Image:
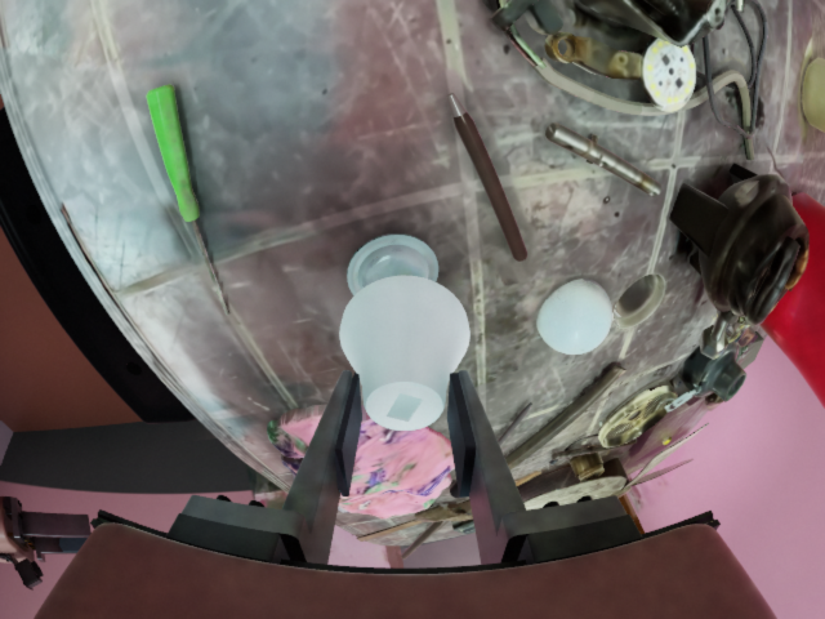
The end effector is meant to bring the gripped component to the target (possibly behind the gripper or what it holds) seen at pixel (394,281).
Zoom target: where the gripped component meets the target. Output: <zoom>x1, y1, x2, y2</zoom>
<zoom>300, 230, 550, 480</zoom>
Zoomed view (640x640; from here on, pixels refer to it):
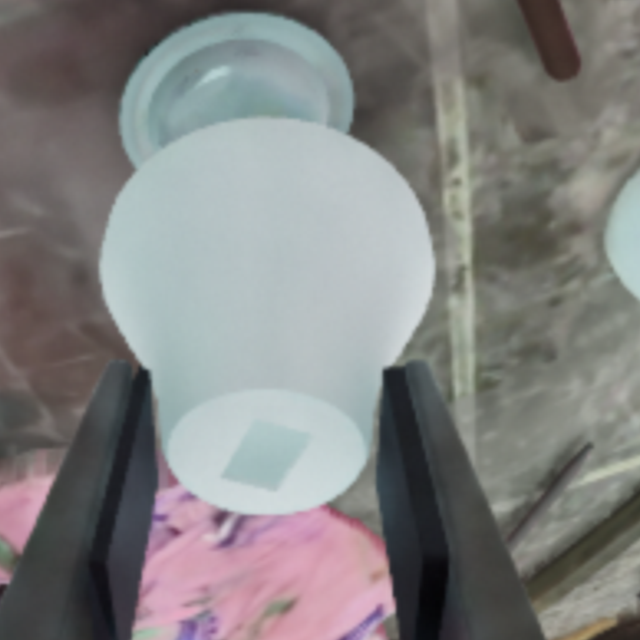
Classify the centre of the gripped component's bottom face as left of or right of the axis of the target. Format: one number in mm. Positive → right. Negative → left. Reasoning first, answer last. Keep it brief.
Leading end at (267, 254), target at (242, 132)
Gap along the axis ≈ 36.6 mm
Pushed straight on, it lands at (238, 135)
Its miss has a component of 4.2 px left
Scale that way ≈ 4.78 px/mm
Offset = 4.2 / 4.78 = 0.9 mm
=> -0.9
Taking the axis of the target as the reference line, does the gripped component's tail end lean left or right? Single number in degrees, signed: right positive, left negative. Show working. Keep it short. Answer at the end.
Leading end at (267, 254)
30 mm back along its center line: (266, 373)
If it were straight, that would be at (298, 383)
The difference has a component of 28.3 px left
At about 6.41 px/mm, that's 28.3 / 6.41 = 4.4 mm
Its tail end leans asin(4.4 / 30) = 8° that way, so its leading end points right
=> -8
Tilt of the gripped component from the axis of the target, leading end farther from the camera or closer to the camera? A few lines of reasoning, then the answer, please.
Leading end at (267, 254)
30 mm back along its center line: (266, 373)
If it were straight, that would be at (298, 383)
The difference has a component of 15.1 px closer to the camera
At about 3.94 px/mm, that's 15.1 / 3.94 = 3.8 mm
Its tail end leans asin(3.8 / 30) = 7° that way, so its leading end points farther from the camera
=> farther
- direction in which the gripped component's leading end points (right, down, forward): [-0.01, -0.57, 0.82]
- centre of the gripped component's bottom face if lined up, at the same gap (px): (271, 250)
